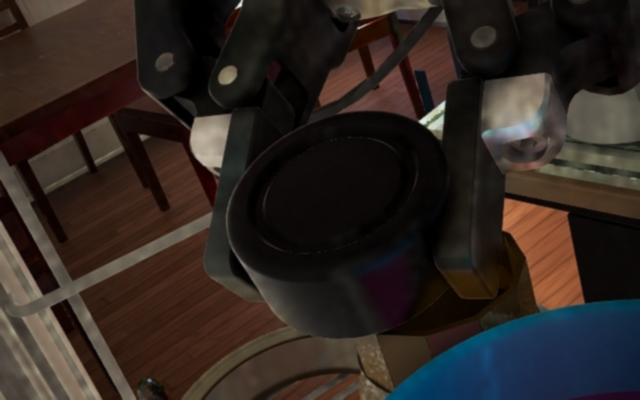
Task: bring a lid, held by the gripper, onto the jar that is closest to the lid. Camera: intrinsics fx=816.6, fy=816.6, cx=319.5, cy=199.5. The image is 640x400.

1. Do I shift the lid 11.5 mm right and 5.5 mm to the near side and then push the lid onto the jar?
Not yet. Tilt the lid's upper end 4° right and 14° to the far side, pivoting on its leading end. Then make that move, and guide it straight on.
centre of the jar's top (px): (429, 272)
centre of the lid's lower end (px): (361, 249)
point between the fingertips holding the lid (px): (348, 294)
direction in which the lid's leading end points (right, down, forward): [0.33, 0.68, 0.66]
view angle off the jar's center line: 55°
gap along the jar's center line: 6.6 mm
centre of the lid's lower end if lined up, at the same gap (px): (421, 246)
